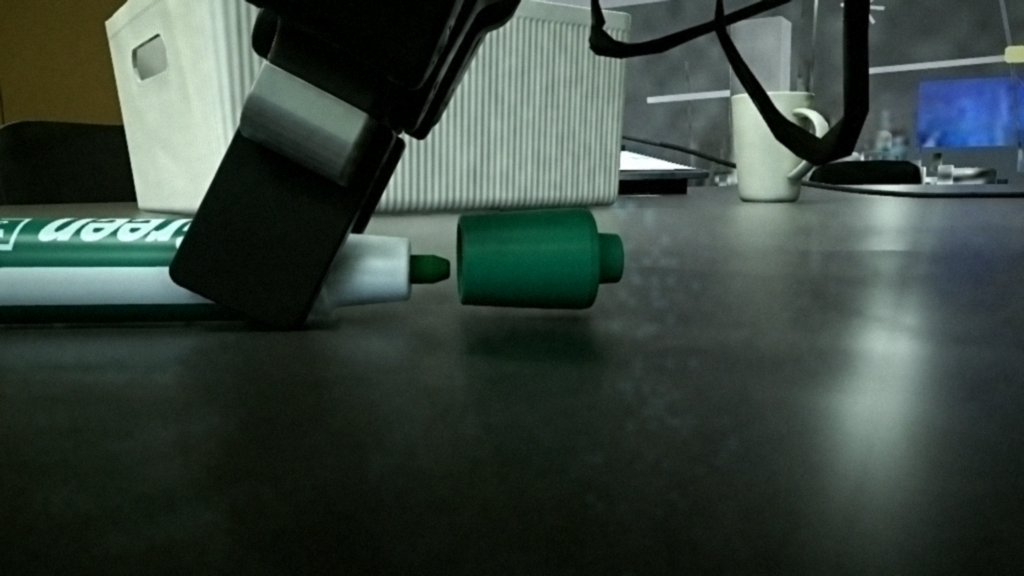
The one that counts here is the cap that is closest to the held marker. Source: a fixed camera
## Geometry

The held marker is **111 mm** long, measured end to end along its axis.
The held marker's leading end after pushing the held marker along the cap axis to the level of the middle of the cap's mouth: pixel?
(459, 268)
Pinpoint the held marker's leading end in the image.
(450, 269)
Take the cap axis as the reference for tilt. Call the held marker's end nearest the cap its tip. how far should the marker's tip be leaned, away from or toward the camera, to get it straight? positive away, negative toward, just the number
+4°
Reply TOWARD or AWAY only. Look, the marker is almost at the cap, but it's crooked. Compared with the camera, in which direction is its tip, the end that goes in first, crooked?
TOWARD
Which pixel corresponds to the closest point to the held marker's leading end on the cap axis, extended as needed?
(450, 260)
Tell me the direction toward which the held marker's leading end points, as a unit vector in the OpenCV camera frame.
[1.00, -0.01, 0.06]
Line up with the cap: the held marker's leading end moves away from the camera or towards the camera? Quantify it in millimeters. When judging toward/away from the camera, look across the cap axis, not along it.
Unclear from this view: somewhere between 5 mm towards and 7 mm away. A closer look or another angle would help.
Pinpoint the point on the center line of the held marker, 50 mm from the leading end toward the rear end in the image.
(161, 270)
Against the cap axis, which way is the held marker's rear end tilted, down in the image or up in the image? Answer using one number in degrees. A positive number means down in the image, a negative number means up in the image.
-1
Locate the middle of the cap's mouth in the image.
(460, 259)
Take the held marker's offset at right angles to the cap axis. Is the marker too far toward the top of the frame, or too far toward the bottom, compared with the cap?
Too far toward the bottom
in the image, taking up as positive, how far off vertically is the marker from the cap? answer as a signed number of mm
-2 mm
